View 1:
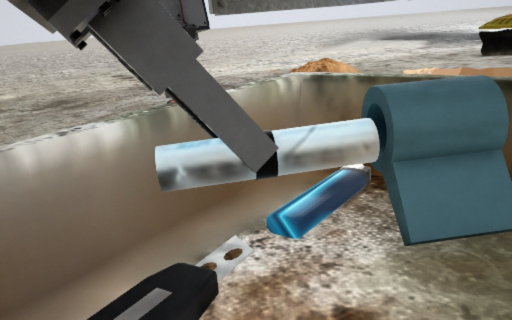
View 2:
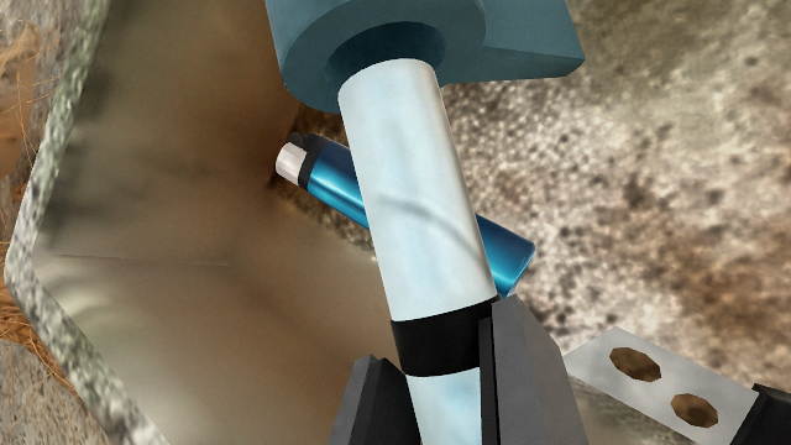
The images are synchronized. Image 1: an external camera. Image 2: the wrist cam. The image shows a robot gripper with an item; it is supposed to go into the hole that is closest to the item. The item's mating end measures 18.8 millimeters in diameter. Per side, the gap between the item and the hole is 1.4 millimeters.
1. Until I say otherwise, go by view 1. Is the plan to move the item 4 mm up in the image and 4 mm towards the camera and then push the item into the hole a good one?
Yes. It's already straight, so go ahead.
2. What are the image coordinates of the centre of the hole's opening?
(376, 129)
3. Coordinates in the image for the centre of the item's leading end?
(371, 139)
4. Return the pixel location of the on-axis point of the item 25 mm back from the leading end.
(313, 148)
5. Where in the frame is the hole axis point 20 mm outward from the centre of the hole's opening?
(329, 134)
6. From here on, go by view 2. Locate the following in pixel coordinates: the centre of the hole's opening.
(386, 65)
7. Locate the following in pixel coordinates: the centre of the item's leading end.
(386, 86)
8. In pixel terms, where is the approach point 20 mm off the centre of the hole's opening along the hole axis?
(414, 171)
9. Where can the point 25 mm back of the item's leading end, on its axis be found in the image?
(420, 213)
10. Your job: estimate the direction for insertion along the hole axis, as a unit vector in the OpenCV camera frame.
[-0.24, -0.96, 0.16]
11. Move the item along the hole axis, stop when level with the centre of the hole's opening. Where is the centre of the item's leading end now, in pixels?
(385, 82)
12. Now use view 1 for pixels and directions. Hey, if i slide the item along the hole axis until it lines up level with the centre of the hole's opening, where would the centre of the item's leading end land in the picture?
(373, 139)
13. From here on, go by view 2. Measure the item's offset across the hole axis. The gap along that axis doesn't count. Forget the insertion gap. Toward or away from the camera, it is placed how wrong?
Too far away from the camera
